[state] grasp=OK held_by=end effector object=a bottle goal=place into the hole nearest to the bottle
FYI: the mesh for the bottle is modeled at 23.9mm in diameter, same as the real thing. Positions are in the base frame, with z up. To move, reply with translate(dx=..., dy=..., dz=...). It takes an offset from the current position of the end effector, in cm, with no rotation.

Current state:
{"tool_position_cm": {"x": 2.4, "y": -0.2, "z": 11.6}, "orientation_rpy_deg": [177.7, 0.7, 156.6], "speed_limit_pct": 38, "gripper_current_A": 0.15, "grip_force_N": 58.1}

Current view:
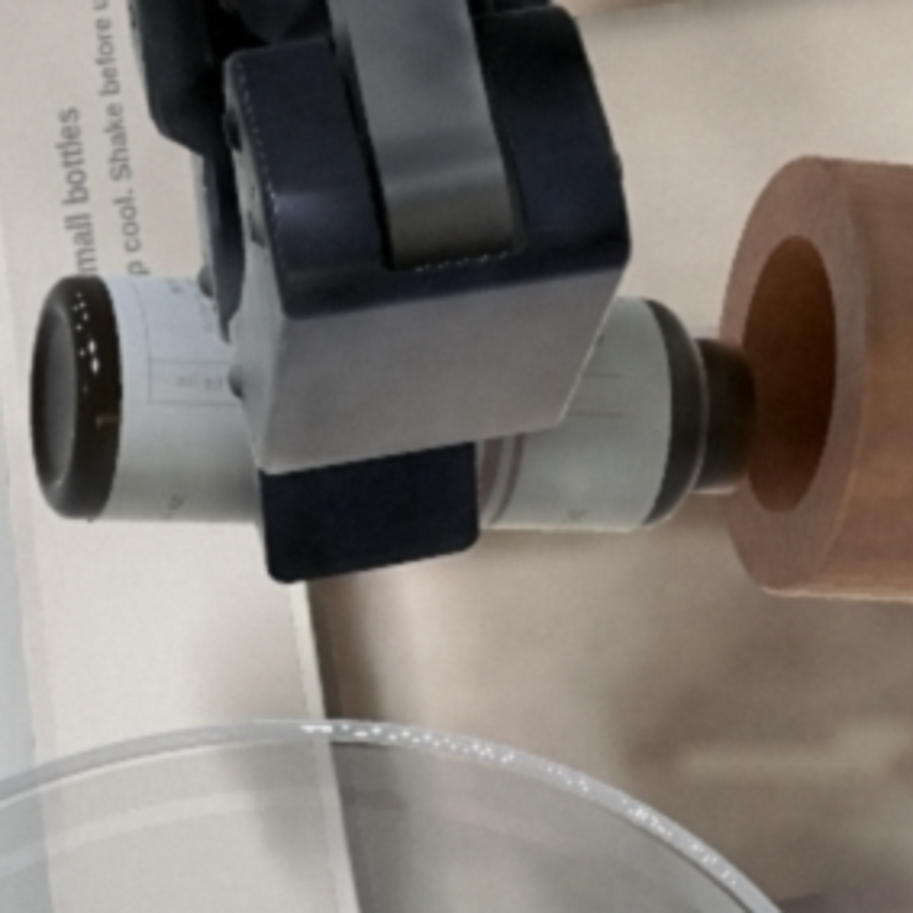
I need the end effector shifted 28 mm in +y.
translate(dx=0.0, dy=2.8, dz=0.0)
